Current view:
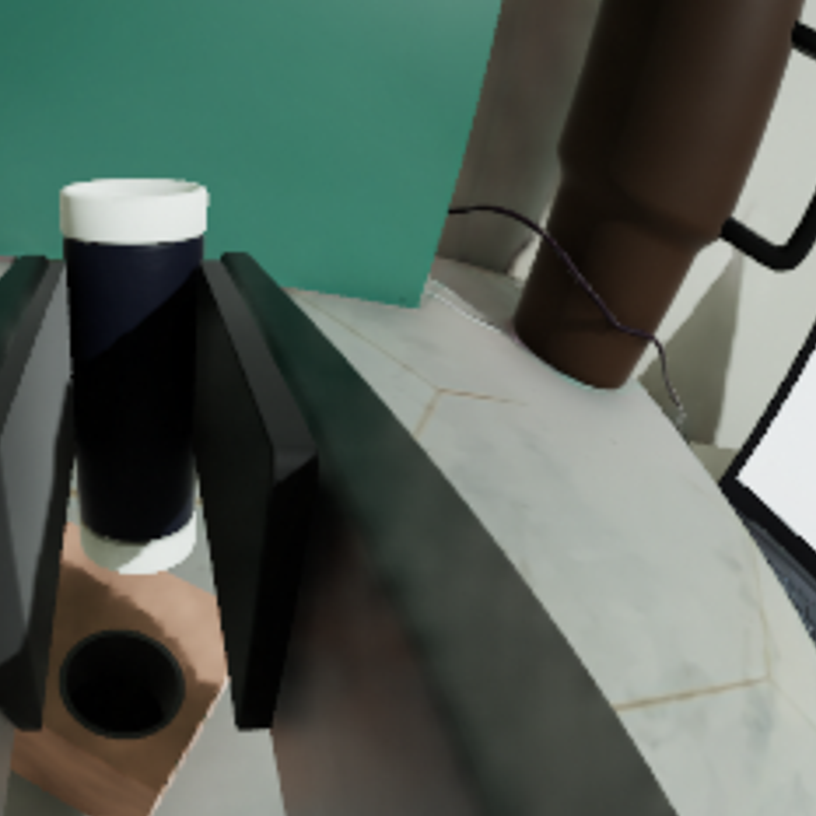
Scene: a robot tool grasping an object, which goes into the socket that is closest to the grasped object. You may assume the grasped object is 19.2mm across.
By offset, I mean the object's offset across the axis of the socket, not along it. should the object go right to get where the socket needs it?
yes
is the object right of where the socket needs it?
no
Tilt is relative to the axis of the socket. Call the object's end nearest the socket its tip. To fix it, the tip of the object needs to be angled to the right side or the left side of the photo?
It needs to be angled to the left side.
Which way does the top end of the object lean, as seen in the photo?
Left
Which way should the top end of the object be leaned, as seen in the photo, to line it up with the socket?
Right
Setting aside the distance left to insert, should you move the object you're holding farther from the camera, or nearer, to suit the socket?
Nearer
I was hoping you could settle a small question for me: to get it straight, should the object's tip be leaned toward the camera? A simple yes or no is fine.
No
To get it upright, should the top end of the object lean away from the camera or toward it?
toward
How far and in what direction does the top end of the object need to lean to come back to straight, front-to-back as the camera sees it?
10.6° toward the camera
